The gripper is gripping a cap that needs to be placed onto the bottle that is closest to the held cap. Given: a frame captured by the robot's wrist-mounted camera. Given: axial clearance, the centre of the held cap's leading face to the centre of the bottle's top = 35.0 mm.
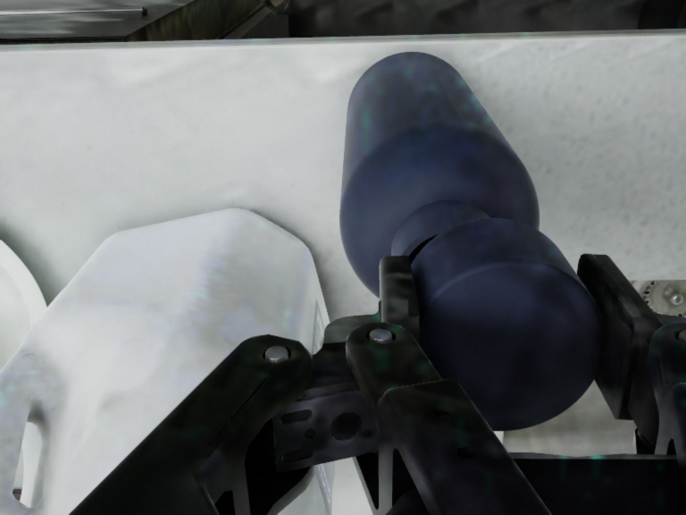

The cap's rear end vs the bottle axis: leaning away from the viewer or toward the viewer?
Toward

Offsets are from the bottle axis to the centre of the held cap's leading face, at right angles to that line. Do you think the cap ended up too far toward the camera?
Yes

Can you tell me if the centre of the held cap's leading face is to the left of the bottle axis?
No

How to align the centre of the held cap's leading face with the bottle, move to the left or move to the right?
Left

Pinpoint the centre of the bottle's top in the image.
(454, 280)

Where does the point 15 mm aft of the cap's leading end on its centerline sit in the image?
(496, 324)

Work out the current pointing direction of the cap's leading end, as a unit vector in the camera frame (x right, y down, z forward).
[0.03, -0.38, 0.92]

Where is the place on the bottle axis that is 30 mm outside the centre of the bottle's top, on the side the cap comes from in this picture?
(467, 331)

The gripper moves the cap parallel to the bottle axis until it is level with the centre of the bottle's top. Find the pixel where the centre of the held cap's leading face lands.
(466, 241)

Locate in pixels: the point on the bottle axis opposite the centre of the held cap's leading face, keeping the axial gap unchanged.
(470, 341)
